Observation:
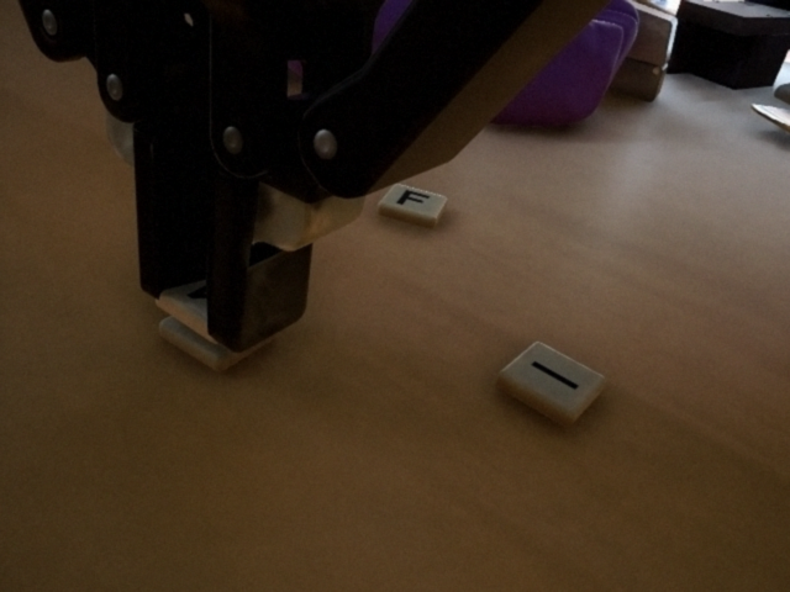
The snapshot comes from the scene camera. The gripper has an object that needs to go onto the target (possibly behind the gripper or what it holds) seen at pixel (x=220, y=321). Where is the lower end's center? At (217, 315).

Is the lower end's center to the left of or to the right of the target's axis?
left
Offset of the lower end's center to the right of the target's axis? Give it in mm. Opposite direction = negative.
-0.7
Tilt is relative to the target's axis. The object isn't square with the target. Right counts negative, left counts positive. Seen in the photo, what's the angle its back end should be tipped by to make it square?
9°
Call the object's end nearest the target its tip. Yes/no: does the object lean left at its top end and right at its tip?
no
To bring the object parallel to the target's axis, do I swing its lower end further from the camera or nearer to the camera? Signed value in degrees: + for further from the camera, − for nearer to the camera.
7
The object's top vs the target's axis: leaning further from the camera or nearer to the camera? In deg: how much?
further, 7°
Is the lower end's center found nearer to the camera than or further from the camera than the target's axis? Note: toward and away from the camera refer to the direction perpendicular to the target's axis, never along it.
nearer
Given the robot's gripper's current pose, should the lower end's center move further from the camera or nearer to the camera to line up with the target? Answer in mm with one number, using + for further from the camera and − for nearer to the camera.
3.5
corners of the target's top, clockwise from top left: (156, 320), (221, 287), (282, 322), (219, 360)
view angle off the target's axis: 54°
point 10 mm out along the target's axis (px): (221, 283)
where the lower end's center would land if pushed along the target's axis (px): (217, 331)
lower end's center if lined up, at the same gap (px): (220, 305)
